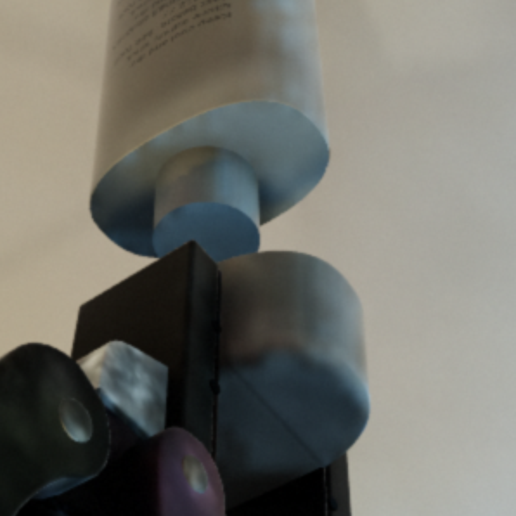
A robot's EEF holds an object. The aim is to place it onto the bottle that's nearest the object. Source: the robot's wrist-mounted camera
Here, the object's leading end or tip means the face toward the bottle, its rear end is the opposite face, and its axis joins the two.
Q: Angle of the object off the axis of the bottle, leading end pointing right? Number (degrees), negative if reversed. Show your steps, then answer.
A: Leading end at [220, 344]
10 mm back along its center line: [217, 391]
If it were straight, that would be at [220, 397]
The difference has a component of 3.5 px left
At about 6.88 px/mm, that's 3.5 / 6.88 = 0.5 mm
Its rear end leans asin(0.5 / 10) = 3° that way, so its leading end points right
So: 3

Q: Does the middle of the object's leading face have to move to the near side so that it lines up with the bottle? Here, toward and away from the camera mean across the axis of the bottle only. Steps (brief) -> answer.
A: Leading end at [220, 344], bottle at [206, 241]
Gap along the axis ≈ 24.0 mm
Pushed straight on, it lands at [219, 233]
Its miss has a component of 8.2 px to the near side
Scale that way ≈ 4.26 px/mm
Offset = 8.2 / 4.26 = 1.9 mm
So: No

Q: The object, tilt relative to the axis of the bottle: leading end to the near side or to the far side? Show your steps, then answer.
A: If it were straight, the object would be seen about 50° from end-on
It's seen about 42° from end-on
Its rear end leans 50 - 42 = 8° to the near side, so its leading end points to the far side
So: Far side

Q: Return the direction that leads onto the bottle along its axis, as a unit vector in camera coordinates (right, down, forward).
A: [-0.01, -0.74, 0.67]

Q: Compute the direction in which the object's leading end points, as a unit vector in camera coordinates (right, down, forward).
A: [0.04, -0.64, 0.77]

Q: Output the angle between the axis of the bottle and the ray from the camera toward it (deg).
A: 45 degrees

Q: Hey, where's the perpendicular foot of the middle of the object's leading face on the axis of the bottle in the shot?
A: [206, 353]

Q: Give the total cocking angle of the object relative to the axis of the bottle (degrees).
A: 9 degrees
